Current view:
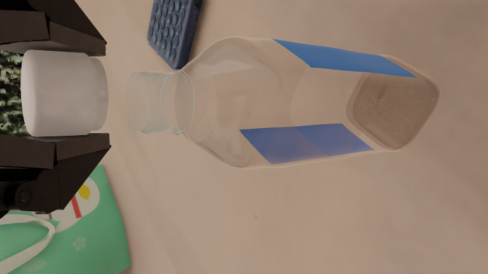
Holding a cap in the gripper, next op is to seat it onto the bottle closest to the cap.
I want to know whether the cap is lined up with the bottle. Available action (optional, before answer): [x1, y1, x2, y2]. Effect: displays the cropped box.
[0, 20, 190, 210]
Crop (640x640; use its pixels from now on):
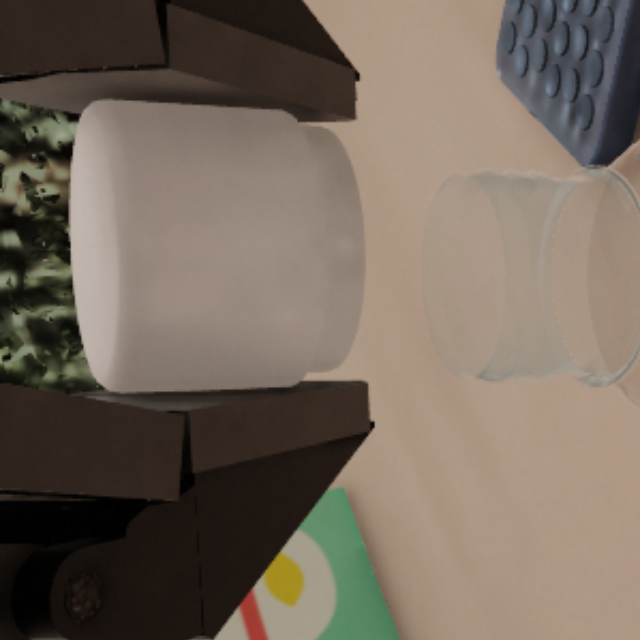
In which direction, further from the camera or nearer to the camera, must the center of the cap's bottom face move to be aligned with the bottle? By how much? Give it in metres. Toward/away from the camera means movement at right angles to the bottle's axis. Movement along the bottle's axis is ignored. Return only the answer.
0.0067 m nearer
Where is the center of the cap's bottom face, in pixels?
(325, 250)
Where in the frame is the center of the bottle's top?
(477, 277)
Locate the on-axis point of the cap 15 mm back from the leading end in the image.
(188, 248)
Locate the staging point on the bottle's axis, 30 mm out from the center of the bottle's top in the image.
(216, 278)
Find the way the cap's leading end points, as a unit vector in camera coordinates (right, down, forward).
[0.78, -0.06, 0.62]
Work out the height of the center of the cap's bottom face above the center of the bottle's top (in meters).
0.0162
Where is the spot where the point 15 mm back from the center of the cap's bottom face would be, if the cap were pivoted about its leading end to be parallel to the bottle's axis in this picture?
(188, 248)
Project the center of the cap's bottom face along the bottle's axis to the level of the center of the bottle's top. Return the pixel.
(454, 251)
